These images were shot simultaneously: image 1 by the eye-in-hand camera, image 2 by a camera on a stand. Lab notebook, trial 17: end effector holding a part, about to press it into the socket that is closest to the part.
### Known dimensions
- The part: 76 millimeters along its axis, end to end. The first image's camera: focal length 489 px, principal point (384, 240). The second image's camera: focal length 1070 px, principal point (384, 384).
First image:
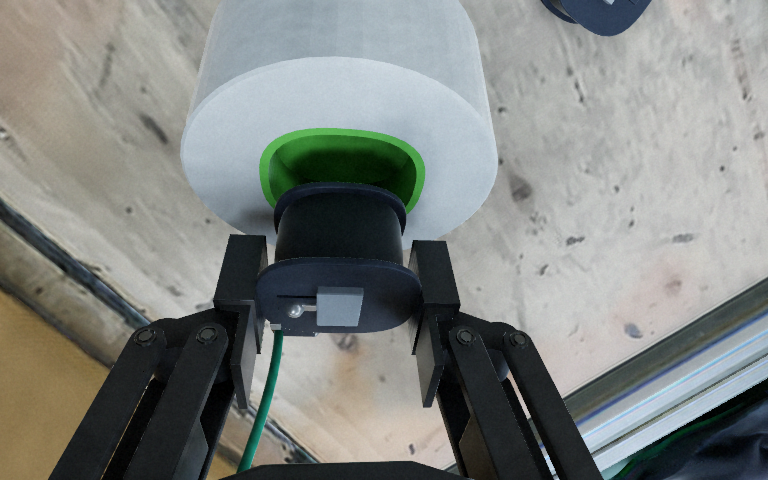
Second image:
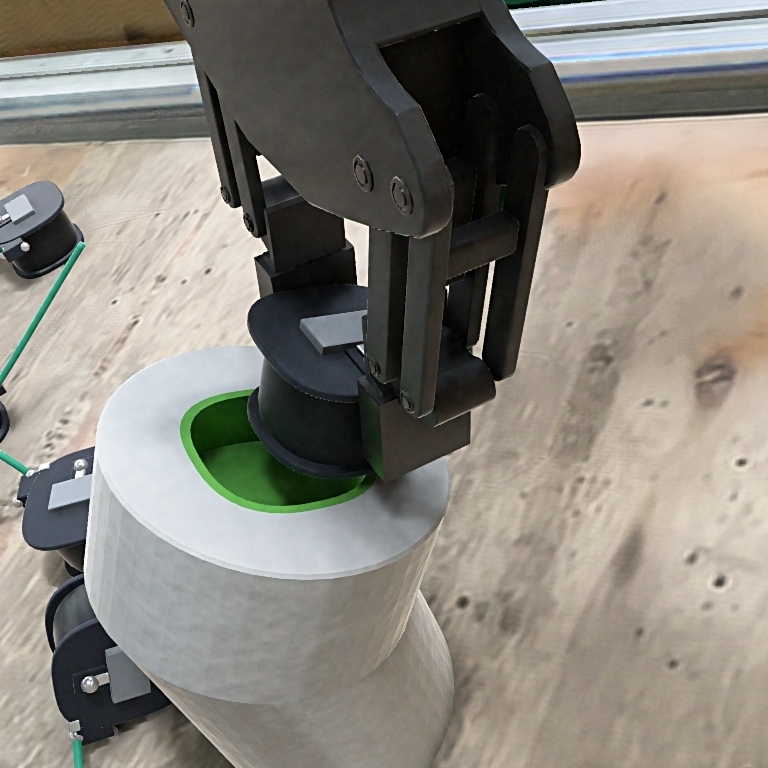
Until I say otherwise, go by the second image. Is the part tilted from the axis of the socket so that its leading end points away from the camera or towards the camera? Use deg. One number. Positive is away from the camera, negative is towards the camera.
0.8
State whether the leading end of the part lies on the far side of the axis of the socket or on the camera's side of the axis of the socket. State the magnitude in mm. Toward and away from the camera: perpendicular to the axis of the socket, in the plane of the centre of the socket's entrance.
Far side, 6.1 mm
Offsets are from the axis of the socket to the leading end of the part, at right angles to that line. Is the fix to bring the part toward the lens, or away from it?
Toward the lens, 6.1 mm.
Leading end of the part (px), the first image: (340, 222)
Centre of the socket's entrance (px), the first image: (342, 185)
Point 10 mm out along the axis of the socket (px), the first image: (341, 222)
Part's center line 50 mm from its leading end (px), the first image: (334, 443)
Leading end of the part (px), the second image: (330, 425)
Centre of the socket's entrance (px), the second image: (279, 445)
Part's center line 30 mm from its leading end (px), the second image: (357, 297)
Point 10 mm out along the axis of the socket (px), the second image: (288, 405)
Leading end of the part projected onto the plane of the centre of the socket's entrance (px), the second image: (327, 437)
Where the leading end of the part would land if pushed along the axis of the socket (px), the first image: (340, 211)
